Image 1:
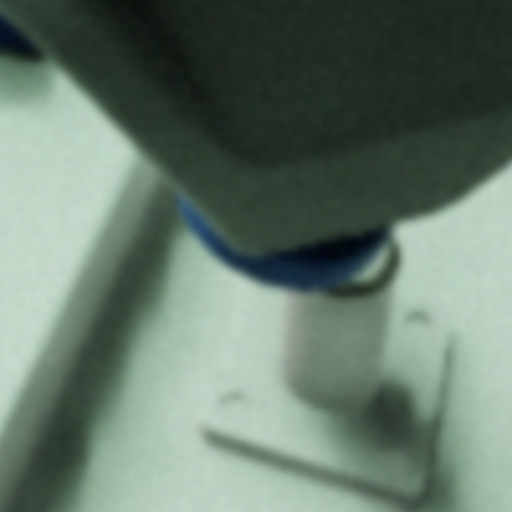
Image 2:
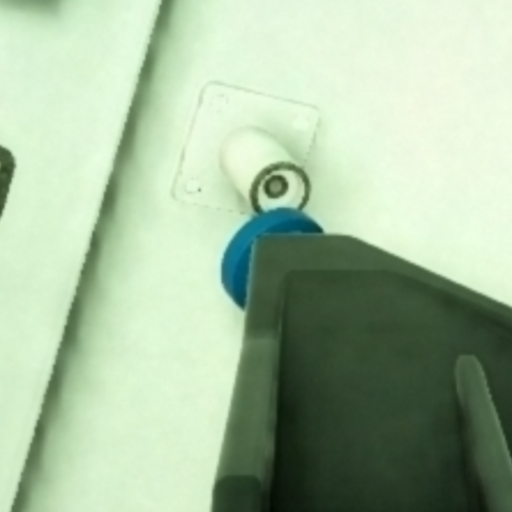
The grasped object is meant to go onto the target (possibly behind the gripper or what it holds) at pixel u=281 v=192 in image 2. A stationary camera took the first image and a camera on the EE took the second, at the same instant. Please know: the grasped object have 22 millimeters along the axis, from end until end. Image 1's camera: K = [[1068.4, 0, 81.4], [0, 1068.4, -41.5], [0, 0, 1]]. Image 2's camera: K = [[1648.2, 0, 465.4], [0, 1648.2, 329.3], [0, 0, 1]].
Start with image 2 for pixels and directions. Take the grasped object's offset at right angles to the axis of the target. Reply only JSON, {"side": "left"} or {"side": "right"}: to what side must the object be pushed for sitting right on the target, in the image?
{"side": "right"}
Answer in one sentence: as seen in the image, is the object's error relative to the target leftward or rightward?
Its error is leftward.
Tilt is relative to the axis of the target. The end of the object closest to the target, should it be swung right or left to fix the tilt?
It should be swung right.
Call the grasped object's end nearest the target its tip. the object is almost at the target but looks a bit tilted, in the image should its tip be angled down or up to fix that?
its tip should be angled down.
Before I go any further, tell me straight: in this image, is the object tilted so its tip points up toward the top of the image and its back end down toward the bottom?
Yes
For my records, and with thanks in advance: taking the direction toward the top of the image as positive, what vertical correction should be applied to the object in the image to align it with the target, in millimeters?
+4 mm
